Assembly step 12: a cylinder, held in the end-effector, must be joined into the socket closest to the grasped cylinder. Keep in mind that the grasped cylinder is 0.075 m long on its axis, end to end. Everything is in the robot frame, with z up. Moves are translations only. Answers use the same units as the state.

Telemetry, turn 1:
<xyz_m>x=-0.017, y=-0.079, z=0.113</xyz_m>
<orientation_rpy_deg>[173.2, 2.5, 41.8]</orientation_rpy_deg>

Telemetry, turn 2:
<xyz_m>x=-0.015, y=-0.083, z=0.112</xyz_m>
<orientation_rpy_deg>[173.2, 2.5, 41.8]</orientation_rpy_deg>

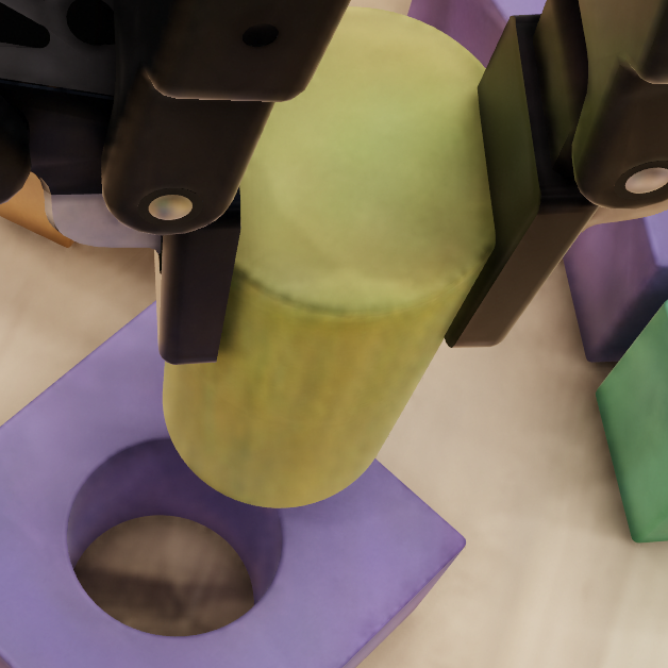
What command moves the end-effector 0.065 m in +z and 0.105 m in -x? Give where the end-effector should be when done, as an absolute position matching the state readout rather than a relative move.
x=-0.120, y=-0.083, z=0.177
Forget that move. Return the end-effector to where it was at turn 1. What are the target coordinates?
x=-0.017, y=-0.079, z=0.113
